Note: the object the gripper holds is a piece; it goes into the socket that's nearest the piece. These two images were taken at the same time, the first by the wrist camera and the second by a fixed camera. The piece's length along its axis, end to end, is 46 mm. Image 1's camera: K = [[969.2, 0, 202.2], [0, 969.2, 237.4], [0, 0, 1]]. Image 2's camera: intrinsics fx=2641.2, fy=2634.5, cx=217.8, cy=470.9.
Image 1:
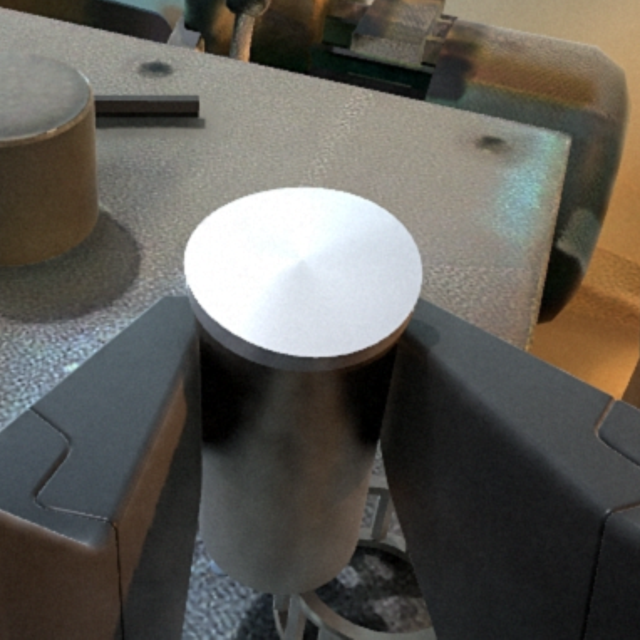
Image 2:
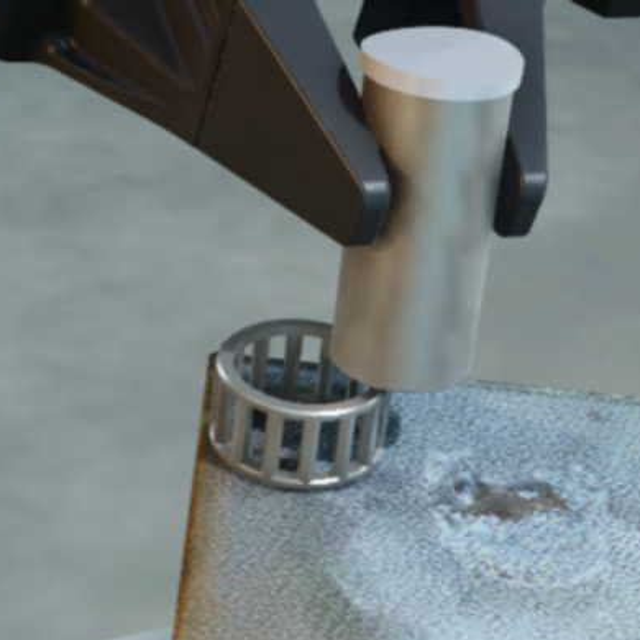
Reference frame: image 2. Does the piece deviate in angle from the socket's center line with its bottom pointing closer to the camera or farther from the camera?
closer

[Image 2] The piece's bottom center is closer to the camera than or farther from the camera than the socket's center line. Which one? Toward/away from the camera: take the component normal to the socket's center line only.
farther

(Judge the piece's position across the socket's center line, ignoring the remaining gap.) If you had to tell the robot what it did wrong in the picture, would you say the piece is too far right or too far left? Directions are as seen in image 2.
I'd say it's too far right.

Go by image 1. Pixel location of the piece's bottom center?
x=278, y=520

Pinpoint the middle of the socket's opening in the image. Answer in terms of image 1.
x=382, y=555

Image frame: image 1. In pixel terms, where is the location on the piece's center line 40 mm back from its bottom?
x=298, y=303

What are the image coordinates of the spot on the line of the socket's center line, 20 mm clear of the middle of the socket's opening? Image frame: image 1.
x=410, y=448

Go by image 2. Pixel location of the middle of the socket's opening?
x=305, y=364

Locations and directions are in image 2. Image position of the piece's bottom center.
x=399, y=362

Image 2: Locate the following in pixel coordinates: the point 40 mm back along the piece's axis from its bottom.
x=436, y=93

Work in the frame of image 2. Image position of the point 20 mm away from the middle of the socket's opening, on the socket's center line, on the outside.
x=320, y=240

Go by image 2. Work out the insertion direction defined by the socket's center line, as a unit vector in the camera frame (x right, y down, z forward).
[-0.08, 0.82, 0.57]

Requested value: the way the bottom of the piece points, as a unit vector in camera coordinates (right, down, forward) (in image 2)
[-0.09, 0.87, 0.48]

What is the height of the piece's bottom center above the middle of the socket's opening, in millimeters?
1.1 mm

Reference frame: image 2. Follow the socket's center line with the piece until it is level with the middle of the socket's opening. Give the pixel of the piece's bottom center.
x=398, y=369

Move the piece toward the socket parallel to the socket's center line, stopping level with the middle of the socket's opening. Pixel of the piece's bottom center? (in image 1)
x=277, y=526

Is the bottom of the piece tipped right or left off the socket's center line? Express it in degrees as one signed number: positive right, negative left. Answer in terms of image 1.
+1
